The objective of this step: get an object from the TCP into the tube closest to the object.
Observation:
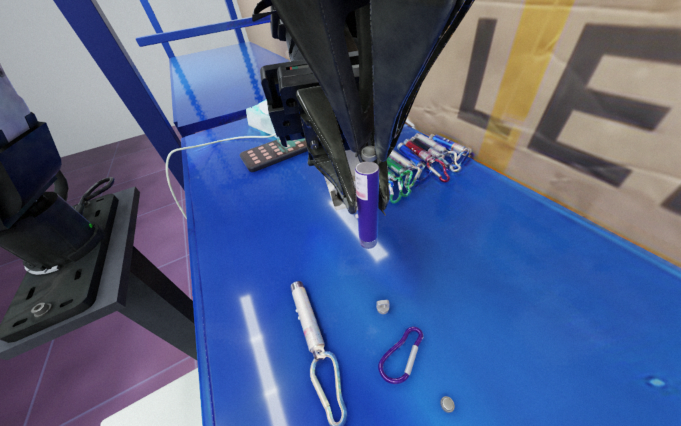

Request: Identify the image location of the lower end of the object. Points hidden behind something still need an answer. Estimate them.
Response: (369, 155)

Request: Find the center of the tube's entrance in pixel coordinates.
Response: (367, 167)

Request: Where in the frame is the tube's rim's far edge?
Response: (366, 162)

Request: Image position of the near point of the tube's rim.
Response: (367, 173)

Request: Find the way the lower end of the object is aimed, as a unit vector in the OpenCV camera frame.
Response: [0.09, 0.54, 0.84]

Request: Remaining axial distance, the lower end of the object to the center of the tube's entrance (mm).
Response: 6.5 mm

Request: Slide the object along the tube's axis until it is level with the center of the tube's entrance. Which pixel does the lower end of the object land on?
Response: (370, 166)

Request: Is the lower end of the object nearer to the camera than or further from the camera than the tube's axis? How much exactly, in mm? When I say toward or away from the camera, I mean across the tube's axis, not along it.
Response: 0.9 mm further

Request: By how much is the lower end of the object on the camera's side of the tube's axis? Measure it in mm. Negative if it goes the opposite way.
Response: -0.9

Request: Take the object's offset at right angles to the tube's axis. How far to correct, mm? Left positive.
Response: 1.6 mm

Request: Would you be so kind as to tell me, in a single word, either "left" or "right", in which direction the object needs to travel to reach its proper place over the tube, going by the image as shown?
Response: left

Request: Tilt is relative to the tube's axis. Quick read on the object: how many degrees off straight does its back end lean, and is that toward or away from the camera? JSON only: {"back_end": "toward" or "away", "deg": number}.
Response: {"back_end": "toward", "deg": 14}

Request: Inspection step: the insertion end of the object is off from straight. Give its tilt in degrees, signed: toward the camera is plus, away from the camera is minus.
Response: -14°

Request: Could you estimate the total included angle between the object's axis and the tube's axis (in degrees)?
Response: 14
